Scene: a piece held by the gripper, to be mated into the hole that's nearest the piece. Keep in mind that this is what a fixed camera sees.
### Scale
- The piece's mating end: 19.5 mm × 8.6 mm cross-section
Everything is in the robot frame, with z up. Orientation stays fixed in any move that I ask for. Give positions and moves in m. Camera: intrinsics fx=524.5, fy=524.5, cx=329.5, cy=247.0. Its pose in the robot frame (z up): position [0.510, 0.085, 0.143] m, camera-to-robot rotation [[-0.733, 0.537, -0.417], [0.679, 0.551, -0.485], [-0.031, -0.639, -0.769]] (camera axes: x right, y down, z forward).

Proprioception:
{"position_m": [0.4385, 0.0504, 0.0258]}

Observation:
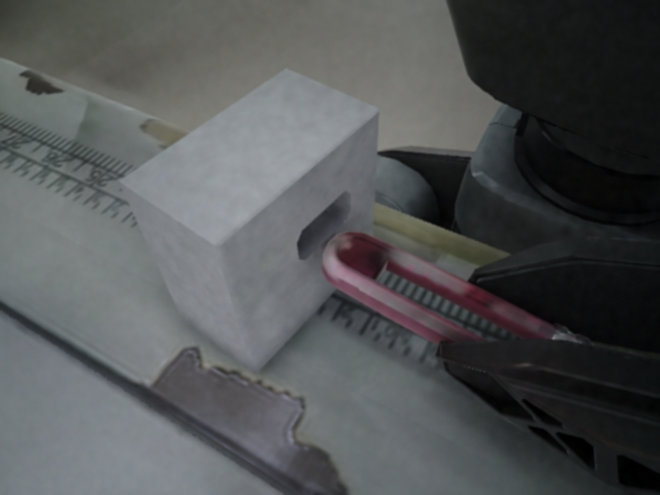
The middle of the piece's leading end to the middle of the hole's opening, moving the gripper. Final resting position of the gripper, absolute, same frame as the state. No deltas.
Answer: [0.4370, 0.0479, 0.0318]
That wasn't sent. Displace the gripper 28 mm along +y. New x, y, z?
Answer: [0.4385, 0.0784, 0.0258]
